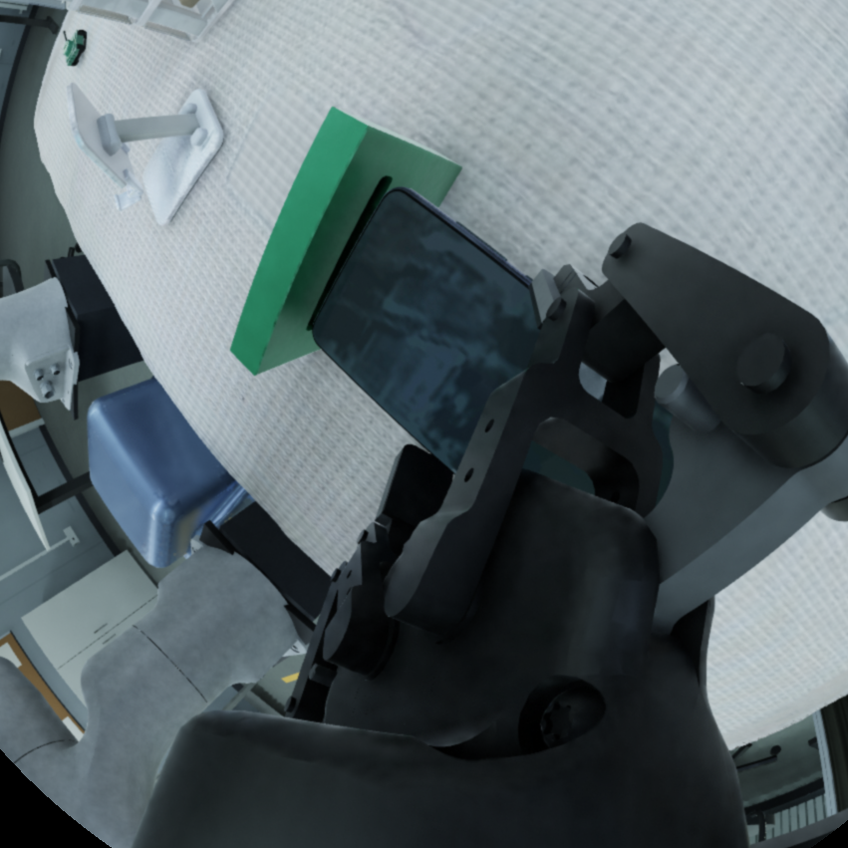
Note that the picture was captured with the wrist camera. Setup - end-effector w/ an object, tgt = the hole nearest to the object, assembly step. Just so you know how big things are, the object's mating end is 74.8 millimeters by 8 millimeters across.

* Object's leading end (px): (348, 261)
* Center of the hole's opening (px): (345, 257)
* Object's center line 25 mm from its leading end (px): (392, 300)
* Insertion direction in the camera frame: [-0.79, -0.60, 0.14]
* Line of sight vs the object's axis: 61 degrees
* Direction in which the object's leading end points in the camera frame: [-0.75, -0.64, 0.18]
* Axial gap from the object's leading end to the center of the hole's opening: 5.6 mm
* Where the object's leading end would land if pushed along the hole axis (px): (338, 253)
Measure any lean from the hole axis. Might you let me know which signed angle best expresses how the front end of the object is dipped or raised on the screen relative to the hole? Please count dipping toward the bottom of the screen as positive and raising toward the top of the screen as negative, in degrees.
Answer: -3°
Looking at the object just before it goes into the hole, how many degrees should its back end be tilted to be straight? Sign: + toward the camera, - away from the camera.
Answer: -2°
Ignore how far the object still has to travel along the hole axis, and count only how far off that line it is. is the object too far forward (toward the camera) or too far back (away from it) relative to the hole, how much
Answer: too far forward, 7.0 mm
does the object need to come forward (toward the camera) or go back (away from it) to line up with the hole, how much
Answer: back, 7.0 mm
